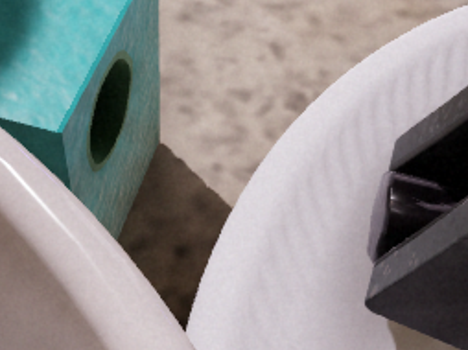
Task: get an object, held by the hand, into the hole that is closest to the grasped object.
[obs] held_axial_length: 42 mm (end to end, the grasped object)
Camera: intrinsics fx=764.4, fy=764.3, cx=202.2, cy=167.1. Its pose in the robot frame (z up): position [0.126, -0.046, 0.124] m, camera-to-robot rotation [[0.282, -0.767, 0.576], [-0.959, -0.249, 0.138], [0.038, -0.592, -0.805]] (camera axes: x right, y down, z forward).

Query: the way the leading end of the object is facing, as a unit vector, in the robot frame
[0.01, 1.00, 0.03]
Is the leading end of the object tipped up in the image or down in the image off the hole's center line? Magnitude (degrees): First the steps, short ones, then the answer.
Leading end at (373, 214)
10 mm back along its center line: (437, 231)
If it were straight, that would be at (437, 230)
The difference has a component of 1.4 px down in the image
At about 6.48 px/mm, that's 1.4 / 6.48 = 0.2 mm
Its tail end leans asin(0.2 / 10) = 1° that way, so its leading end points up in the image
So: up, 1 degree
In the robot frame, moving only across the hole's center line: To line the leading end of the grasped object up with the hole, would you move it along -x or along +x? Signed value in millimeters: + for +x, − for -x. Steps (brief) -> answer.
Move down in the image ≈ -5.2 mm, along [-0.80, 0.00, -0.60]
Move farther from the camera ≈ -8.2 mm, along [0.60, 0.00, -0.80]
x: -5.2 × -0.8 + -8.2 × 0.6 = -0.8 mm
So: -0.8
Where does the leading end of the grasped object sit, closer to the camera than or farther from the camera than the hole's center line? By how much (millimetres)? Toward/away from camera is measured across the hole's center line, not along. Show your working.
Leading end at (373, 214), hole at (110, 111)
Gap along the axis ≈ 42.6 mm
Pushed straight in, it lands at (115, 147)
Its miss has a component of 13.6 px farther from the camera
Scale that way ≈ 1.66 px/mm
Offset = 13.6 / 1.66 = 8.2 mm
So: farther, 8.2 mm
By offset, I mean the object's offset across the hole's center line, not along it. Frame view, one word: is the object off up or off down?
down
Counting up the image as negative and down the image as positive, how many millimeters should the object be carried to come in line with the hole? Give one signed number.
-5.2 mm
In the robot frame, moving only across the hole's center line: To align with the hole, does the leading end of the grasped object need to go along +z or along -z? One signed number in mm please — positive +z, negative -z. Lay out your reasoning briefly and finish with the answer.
Move down in the image ≈ -5.2 mm, along [-0.80, 0.00, -0.60]
Move farther from the camera ≈ -8.2 mm, along [0.60, 0.00, -0.80]
z: -5.2 × -0.6 + -8.2 × -0.8 = 9.7 mm
So: 9.7
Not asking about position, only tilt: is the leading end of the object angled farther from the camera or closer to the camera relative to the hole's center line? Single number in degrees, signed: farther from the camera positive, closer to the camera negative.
-1
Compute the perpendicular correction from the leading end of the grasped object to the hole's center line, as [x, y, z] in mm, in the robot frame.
[-0.7, 0.0, 9.7]
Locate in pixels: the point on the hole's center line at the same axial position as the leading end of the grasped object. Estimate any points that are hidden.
(387, 181)
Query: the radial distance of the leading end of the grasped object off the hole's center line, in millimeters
9.7 mm
